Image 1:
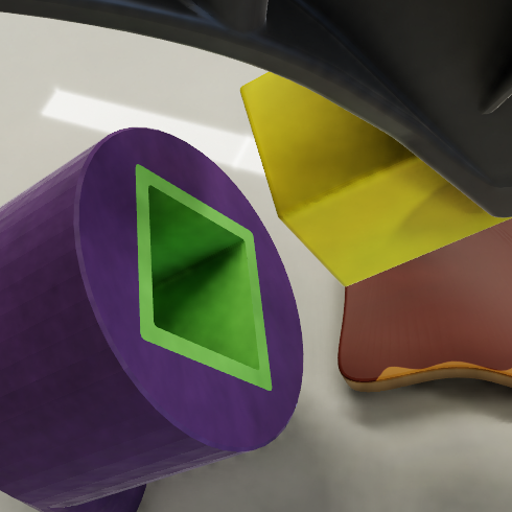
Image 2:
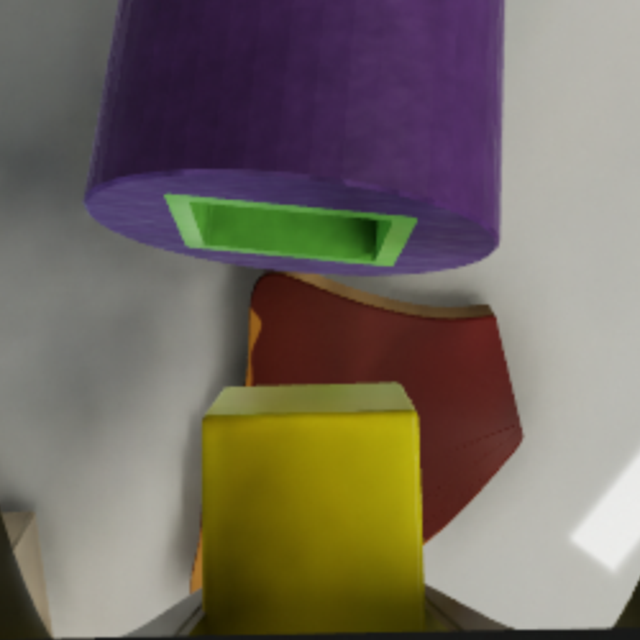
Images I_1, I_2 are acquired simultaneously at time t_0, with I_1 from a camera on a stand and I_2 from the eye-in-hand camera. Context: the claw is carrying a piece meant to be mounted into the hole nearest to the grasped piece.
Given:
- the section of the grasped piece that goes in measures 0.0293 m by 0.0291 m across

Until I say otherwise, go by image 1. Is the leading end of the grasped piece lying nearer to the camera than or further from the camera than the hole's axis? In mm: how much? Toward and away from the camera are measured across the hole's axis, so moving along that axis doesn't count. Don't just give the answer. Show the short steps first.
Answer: Image 1: leading end at (291, 189), hole at (204, 278)
Image 2: leading end at (310, 397), hole at (289, 234)
Let g be the gap along the axis, d the offset away from image 1's camera, and s the offset downward in image 1
s ≈ -7.5 mm
In image 1 it looks 20.6 mm out along the axis: 0.84 g + 0.54 d + 0.02 s = 20.6
In image 2 it looks 5.4 mm across the axis (right is positive): 0.61 d - 0.79 s = 5.4
Solving: g = 25.3 mm, d = -0.9 mm
=> nearer, 0.9 mm

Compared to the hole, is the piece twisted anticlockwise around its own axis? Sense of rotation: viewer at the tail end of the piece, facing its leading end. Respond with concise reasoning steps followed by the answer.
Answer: Across its leading end, its midline runs from (271, 129) to (313, 257)
Matched to the hole, that would run from (273, 130) to (312, 255)
So it's rolled about 2° anticlockwise
=> yes

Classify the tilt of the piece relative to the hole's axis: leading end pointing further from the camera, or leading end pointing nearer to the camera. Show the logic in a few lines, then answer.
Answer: If it were straight, the piece would be seen about 65° from end-on
It's seen about 79° from end-on
Its tail end leans 79 - 65 = 14° further from the camera, so its leading end points nearer to the camera
=> nearer
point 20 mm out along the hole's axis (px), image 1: (288, 237)
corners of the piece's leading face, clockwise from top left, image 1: (236, 86), (302, 167), (344, 289), (277, 219)
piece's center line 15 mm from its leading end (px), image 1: (370, 151)
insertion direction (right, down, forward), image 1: [-0.73, 0.40, 0.55]
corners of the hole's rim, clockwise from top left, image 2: (188, 201), (393, 221), (375, 261), (204, 244)
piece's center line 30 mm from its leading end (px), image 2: (317, 614)
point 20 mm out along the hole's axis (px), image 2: (277, 361)
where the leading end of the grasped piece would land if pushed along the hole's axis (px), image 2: (324, 230)
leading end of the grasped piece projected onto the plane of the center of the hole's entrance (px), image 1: (185, 244)

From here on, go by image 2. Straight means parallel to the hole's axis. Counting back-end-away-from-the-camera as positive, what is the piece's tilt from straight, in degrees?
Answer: 12 degrees

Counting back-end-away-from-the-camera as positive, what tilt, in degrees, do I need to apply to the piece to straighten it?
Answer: -12 degrees
